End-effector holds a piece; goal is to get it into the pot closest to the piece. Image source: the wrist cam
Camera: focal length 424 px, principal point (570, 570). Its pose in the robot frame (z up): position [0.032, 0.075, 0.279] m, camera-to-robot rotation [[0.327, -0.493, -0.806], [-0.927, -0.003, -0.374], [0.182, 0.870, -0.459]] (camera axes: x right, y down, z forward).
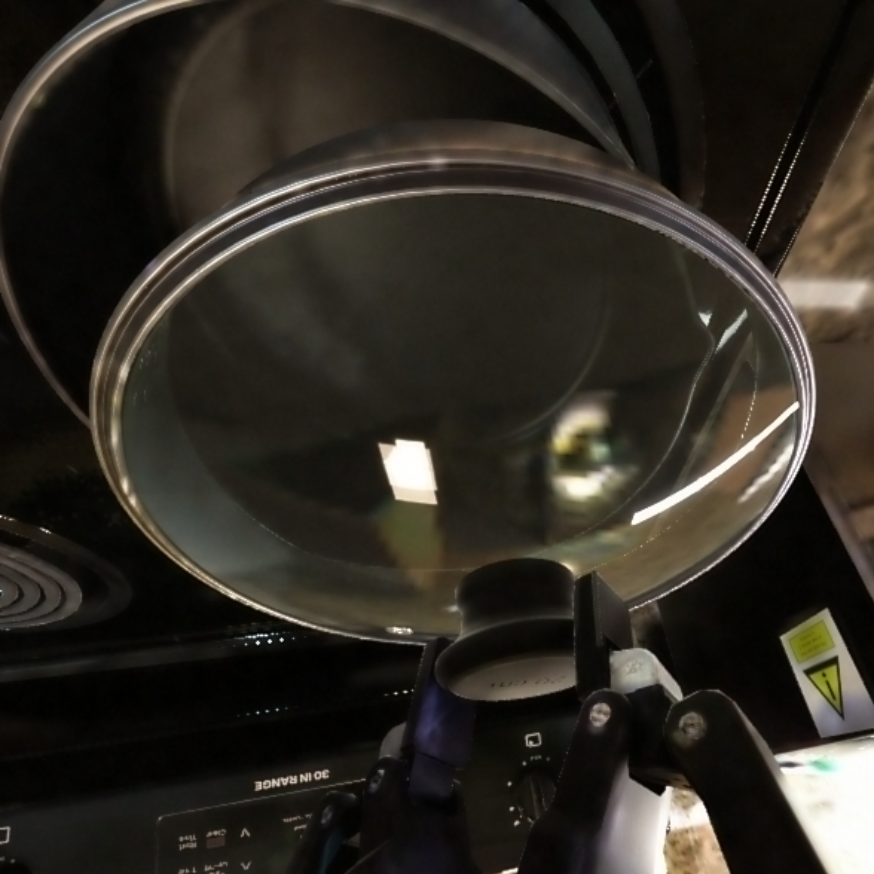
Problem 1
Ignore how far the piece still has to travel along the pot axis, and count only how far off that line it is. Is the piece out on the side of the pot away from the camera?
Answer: Yes
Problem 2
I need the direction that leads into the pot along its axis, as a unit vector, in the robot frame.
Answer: [0.00, 0.00, -1.00]
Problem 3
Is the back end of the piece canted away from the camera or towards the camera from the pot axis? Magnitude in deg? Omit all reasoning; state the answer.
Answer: Towards, 1 degree
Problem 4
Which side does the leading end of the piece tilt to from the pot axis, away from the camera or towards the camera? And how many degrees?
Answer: Away, 1 degree
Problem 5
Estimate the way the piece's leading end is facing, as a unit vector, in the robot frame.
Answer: [-0.01, -0.01, -1.00]
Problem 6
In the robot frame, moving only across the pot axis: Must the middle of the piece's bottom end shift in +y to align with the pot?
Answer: Yes
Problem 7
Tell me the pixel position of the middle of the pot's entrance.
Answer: (432, 437)
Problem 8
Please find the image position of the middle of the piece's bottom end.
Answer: (501, 472)
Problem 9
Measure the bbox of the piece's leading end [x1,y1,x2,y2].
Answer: [162, 122, 757, 588]
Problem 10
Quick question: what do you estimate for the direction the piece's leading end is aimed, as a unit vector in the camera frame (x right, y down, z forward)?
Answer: [-0.17, -0.87, 0.47]
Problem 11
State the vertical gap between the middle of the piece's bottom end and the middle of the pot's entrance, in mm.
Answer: 12.3 mm
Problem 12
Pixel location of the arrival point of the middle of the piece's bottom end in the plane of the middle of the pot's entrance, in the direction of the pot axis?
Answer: (498, 449)
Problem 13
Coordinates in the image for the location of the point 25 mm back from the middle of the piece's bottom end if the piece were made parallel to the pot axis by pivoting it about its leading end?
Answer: (509, 524)
